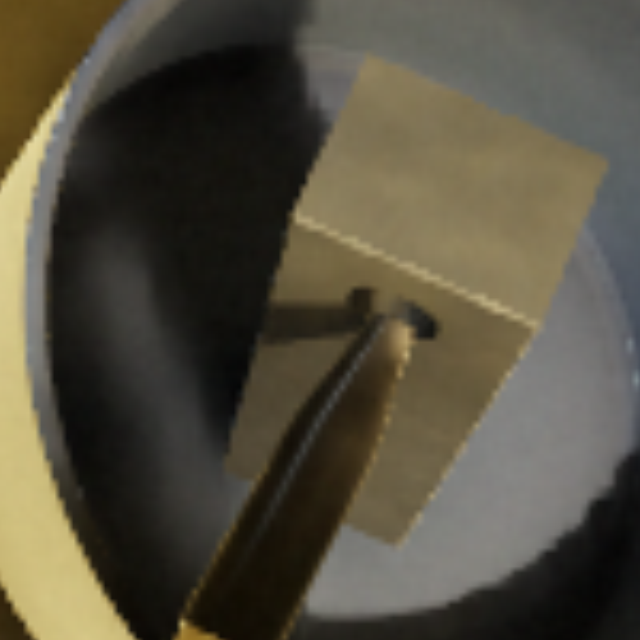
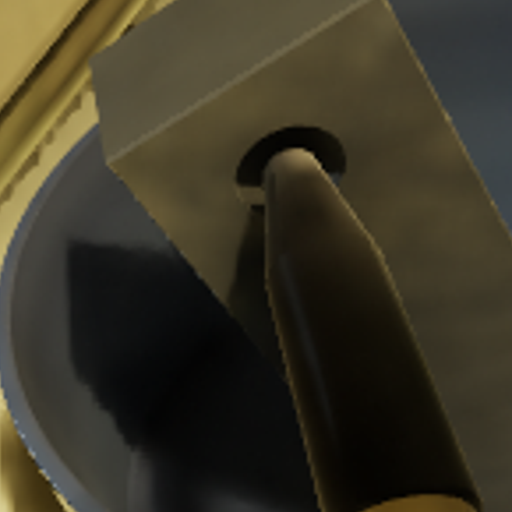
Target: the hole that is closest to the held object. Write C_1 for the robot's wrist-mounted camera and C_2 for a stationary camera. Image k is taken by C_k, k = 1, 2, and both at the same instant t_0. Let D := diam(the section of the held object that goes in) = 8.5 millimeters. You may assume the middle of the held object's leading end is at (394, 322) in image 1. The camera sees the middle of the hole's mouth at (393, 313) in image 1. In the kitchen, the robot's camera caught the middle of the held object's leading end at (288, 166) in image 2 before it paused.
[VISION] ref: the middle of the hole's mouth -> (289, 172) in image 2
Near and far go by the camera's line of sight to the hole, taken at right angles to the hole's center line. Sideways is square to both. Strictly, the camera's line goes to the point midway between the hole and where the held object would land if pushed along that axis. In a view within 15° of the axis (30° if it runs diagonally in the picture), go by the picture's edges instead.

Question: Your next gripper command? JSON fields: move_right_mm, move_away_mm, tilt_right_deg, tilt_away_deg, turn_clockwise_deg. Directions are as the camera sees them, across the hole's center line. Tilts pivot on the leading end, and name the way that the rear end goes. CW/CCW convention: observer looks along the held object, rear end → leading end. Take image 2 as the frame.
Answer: {"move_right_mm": -0.1, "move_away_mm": 1.8, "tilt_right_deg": 2, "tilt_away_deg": -7, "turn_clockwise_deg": 0}
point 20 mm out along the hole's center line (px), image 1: (309, 500)
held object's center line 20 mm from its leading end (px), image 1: (295, 510)
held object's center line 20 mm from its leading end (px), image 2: (349, 353)
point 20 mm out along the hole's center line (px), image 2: (352, 331)
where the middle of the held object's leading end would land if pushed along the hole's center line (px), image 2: (284, 156)
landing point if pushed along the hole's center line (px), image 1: (400, 308)
